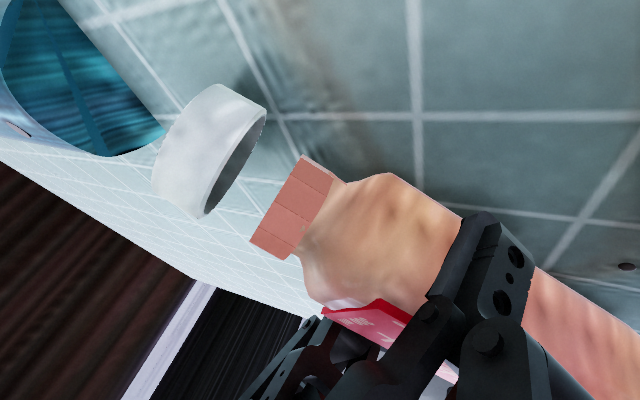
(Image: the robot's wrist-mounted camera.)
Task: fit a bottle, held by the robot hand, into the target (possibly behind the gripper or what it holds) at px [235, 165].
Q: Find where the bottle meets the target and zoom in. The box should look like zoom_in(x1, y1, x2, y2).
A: zoom_in(150, 50, 500, 400)
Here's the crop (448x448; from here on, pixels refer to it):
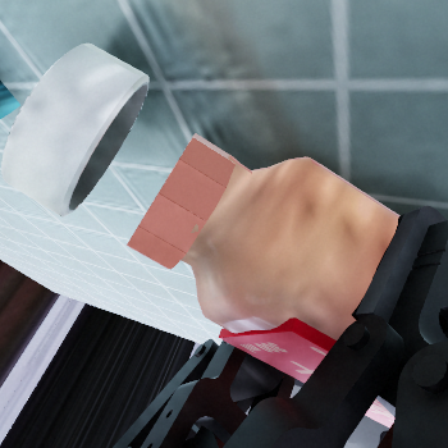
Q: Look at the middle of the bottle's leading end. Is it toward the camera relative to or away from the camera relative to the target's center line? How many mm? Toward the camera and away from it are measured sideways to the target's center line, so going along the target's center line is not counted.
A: Hard to tell from this view: somewhere between 1 mm toward and 9 mm away. A closer look or another angle would help.
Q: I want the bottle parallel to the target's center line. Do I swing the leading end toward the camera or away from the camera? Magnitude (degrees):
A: Toward, 1.3°
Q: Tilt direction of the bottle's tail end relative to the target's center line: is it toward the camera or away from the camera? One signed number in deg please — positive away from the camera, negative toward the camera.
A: -1.3
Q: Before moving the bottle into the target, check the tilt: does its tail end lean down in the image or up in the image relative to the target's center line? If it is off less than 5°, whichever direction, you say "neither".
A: neither
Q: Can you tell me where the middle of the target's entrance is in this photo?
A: (110, 147)
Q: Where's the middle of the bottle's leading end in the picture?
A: (160, 188)
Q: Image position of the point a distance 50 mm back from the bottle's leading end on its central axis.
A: (306, 275)
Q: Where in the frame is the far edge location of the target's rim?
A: (117, 152)
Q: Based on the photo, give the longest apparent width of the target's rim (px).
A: 146 px
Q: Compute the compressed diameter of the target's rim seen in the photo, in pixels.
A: 22 px
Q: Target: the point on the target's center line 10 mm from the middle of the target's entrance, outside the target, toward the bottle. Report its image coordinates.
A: (143, 167)
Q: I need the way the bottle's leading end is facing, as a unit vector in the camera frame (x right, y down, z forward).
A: [-0.84, -0.51, -0.15]
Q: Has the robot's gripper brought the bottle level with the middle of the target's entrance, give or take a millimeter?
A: No
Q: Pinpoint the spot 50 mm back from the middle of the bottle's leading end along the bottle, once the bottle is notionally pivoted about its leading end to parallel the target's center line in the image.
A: (305, 272)
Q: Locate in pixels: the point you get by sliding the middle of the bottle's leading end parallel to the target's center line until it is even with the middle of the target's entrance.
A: (106, 157)
